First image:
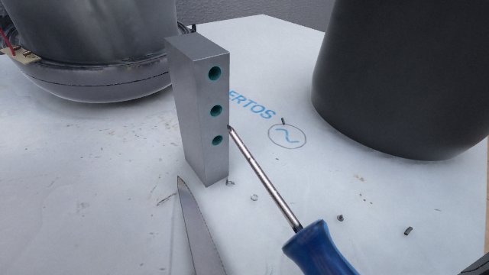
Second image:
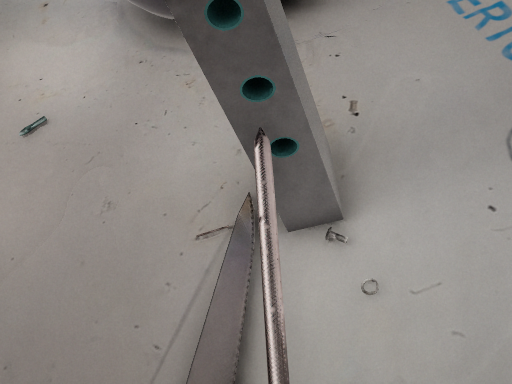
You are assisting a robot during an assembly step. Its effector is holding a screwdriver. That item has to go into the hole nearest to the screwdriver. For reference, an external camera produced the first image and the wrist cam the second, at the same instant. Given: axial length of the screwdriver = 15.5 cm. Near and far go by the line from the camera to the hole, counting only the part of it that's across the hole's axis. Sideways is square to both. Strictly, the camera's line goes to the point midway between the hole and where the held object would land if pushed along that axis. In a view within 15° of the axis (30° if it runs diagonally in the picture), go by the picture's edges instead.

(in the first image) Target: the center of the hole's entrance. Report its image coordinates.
(216, 110)

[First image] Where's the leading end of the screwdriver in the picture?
(227, 125)

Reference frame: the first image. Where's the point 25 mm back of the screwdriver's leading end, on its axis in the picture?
(249, 156)

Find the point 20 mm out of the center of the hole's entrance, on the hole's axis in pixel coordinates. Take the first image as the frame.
(234, 127)

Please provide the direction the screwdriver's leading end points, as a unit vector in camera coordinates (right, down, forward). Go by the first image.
[-0.52, -0.73, 0.45]

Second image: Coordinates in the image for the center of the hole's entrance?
(257, 89)

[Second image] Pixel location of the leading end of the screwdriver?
(260, 128)

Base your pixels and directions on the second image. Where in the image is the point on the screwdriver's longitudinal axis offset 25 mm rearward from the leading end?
(266, 213)

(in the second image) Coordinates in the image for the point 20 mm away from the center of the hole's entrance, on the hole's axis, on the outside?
(261, 139)

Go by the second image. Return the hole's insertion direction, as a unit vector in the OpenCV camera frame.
[-0.05, -0.78, 0.63]

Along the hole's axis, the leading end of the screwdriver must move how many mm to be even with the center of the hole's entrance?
13.6 mm

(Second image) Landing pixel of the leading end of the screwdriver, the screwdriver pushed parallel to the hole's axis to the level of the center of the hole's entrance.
(258, 95)

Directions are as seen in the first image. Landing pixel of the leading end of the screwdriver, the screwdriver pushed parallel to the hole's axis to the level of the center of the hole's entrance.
(215, 113)

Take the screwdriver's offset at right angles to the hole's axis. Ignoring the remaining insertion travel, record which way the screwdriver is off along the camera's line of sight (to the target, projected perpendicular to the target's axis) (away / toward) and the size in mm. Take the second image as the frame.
Away, 2.1 mm

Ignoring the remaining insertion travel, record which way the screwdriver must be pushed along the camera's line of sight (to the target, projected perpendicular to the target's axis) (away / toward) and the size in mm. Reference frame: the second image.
Toward, 2.1 mm

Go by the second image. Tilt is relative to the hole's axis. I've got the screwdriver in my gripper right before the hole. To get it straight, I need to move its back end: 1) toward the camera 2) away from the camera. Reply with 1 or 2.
1

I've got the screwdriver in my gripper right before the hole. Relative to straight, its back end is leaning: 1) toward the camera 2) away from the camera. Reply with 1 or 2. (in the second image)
2
